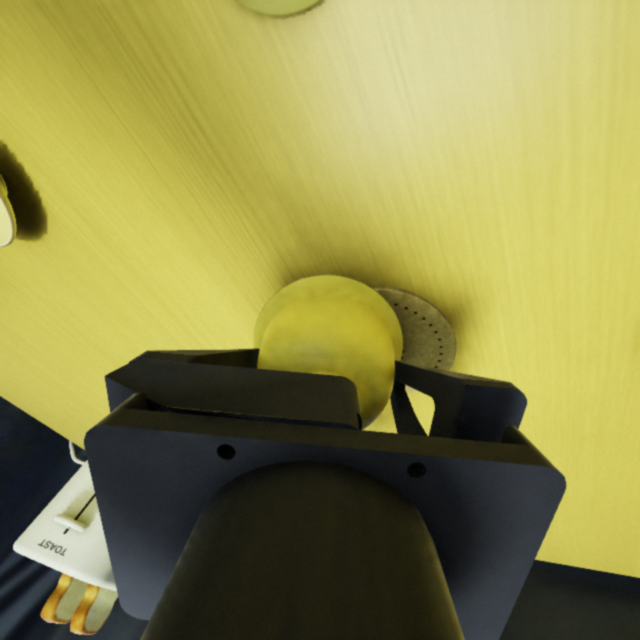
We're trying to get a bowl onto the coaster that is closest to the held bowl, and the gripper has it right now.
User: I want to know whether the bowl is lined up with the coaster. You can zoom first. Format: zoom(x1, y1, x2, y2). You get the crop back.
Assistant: zoom(160, 170, 530, 540)
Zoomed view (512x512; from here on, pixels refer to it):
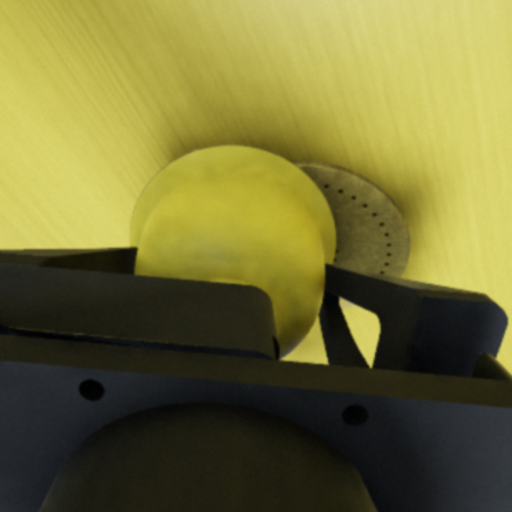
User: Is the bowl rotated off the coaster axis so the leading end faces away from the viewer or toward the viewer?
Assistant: away
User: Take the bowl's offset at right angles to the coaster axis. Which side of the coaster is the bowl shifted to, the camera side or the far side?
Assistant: The camera side, 9.2 mm.
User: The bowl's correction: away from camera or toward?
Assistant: Away from the camera.
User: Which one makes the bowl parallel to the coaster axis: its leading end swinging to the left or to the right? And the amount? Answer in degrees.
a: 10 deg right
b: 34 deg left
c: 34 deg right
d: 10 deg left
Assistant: a
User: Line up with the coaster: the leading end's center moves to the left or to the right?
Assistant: right
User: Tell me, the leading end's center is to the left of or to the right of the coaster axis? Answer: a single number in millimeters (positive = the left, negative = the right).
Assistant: 31.6
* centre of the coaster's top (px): [301, 249]
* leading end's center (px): [231, 245]
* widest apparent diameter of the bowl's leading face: 205 px
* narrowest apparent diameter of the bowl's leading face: 182 px
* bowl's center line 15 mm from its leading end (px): [230, 262]
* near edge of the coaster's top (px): [328, 168]
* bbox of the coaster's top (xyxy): [207, 165, 410, 311]
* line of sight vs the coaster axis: 45 deg
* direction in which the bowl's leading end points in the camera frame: [0.05, -0.37, 0.93]
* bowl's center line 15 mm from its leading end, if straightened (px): [222, 269]
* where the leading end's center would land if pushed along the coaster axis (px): [240, 219]
